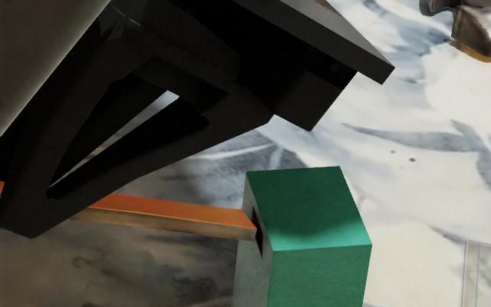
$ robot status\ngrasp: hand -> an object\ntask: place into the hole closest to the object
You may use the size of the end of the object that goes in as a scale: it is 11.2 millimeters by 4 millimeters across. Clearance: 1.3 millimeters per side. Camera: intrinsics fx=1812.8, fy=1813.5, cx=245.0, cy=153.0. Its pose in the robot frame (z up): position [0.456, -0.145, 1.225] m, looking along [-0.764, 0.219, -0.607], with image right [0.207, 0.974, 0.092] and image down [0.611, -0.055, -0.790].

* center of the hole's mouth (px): (257, 232)
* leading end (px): (247, 225)
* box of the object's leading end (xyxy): [236, 209, 257, 240]
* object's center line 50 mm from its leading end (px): (115, 209)
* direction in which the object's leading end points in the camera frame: [0.76, 0.11, 0.64]
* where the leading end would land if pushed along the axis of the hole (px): (257, 224)
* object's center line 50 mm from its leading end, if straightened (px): (84, 235)
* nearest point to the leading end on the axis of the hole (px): (247, 232)
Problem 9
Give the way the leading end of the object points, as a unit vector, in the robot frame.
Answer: [-0.26, 0.88, -0.41]
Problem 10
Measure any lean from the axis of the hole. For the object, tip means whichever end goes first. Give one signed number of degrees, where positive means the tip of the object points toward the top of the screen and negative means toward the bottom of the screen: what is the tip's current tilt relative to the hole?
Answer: -7.9
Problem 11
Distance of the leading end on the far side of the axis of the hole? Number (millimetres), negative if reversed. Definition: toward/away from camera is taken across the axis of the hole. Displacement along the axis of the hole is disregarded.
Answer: -0.4
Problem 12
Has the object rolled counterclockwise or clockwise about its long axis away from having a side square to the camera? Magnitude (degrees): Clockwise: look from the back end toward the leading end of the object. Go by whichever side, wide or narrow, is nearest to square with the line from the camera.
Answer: clockwise, 31.8 degrees
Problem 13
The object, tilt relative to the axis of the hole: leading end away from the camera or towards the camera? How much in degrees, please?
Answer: away, 27.9 degrees
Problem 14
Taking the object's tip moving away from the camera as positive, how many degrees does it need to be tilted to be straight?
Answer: -27.9°
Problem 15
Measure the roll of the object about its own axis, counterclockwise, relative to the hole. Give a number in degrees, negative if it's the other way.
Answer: 2.7
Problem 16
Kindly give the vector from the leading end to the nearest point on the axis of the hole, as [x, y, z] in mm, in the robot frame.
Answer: [1.2, 0.0, -2.0]
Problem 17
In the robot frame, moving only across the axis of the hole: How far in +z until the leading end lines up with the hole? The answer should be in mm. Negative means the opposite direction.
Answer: -2.0
